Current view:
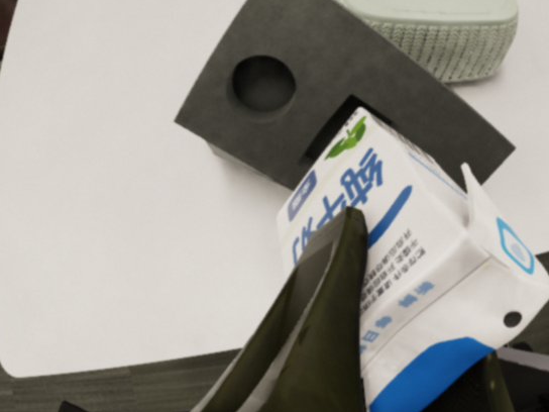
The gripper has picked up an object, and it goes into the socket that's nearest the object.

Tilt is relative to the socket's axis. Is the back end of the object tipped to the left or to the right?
right
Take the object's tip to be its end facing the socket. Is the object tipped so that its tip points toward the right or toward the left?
Its tip points toward the left.
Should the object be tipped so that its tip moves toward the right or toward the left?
Its tip should move toward the right.
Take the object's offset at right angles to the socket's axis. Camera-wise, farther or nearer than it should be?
Nearer
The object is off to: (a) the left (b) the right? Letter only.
a
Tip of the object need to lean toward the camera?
Yes
